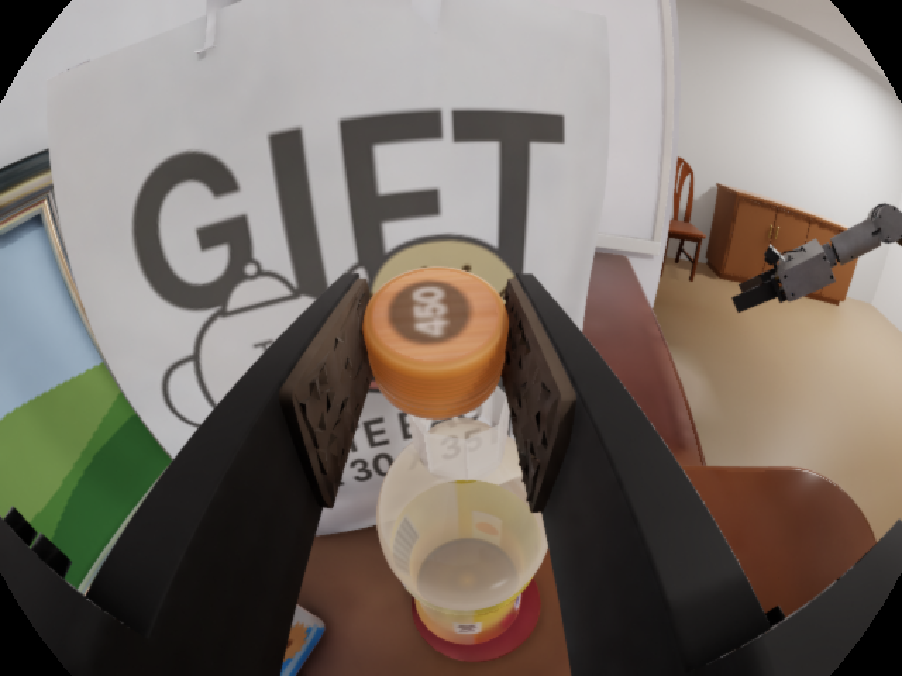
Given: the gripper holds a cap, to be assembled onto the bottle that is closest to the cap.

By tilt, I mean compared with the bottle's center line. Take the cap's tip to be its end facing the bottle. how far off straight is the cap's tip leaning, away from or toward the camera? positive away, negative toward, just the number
+18.4°
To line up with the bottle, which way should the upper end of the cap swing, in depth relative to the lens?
Away from the lens
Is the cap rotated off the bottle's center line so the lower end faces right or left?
left
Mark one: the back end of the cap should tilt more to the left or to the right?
left
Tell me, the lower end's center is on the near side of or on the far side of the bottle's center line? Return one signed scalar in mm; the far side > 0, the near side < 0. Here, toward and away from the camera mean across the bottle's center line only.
5.0
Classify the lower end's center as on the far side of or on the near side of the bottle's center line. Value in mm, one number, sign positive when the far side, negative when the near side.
5.0
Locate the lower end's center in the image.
(437, 362)
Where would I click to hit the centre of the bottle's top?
(459, 404)
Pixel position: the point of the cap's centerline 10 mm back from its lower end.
(436, 336)
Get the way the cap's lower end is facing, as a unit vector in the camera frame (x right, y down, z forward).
[0.00, 0.63, 0.78]
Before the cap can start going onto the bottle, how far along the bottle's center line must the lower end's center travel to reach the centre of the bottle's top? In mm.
10.2 mm
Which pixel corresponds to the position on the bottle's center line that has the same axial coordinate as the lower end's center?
(457, 373)
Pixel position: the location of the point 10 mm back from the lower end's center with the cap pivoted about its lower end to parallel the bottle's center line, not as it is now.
(434, 327)
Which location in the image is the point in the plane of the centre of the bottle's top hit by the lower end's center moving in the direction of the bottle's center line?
(440, 392)
